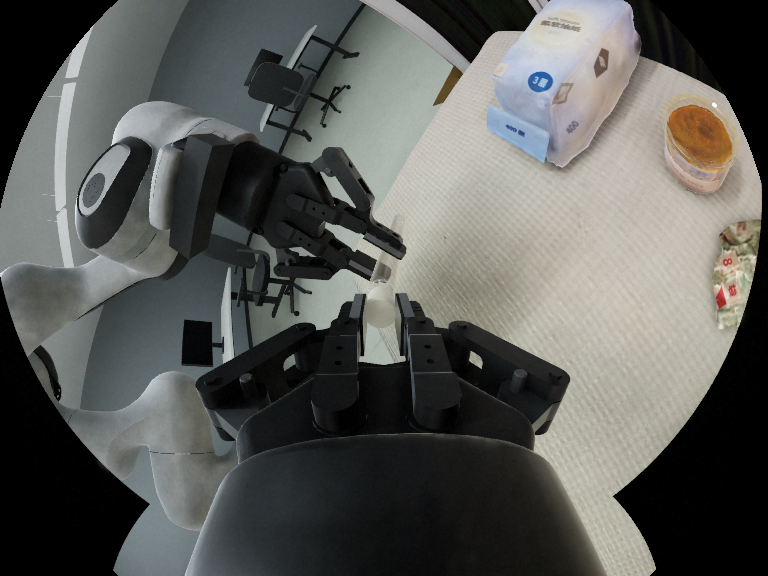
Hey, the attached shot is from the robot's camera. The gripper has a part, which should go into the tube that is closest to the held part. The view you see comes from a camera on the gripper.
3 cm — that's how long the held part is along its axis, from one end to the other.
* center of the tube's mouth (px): [381, 292]
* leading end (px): [379, 297]
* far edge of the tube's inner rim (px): [378, 302]
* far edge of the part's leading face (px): [377, 308]
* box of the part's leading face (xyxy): [368, 285, 391, 308]
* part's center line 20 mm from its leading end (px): [380, 307]
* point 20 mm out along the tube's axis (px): [377, 308]
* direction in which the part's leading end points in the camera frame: [-0.03, -0.30, 0.95]
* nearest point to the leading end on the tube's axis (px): [380, 295]
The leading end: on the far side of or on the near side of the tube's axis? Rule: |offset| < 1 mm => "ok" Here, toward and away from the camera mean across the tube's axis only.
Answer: far side
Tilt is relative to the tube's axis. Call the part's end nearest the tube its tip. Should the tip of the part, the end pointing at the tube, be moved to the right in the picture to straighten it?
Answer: Yes
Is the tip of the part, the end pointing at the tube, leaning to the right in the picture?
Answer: No
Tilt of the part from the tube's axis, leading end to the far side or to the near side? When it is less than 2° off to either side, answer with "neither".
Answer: far side
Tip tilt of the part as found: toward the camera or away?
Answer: As found, the tip is tilted 13° away from the camera.
